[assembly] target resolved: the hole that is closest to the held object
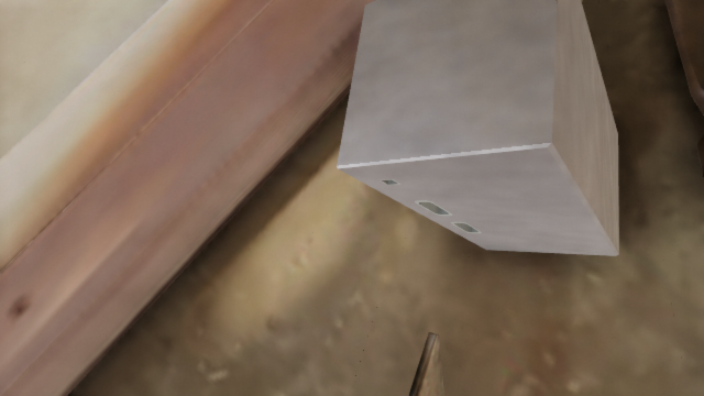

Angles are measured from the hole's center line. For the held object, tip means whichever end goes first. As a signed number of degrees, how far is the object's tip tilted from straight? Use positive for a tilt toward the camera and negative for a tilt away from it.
+4°
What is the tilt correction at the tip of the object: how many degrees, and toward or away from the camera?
4° away from the camera
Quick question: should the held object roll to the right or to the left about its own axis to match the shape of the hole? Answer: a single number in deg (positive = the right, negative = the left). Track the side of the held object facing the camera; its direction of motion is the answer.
11
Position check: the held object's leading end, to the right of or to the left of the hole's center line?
Right
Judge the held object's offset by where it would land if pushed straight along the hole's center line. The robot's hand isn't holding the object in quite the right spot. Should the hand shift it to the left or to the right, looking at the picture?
It should shift it to the left.
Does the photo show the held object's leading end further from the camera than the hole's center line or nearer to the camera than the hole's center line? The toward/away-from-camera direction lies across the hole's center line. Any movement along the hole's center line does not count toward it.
Nearer
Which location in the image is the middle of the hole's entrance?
(434, 208)
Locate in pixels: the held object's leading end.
(433, 333)
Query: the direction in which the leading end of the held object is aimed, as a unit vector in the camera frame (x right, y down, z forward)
[0.16, -0.97, 0.18]
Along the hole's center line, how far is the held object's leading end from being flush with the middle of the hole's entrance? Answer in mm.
29.8 mm
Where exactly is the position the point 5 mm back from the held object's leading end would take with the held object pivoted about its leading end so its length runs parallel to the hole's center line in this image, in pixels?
(431, 356)
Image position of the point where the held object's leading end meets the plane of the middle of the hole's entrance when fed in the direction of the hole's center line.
(446, 206)
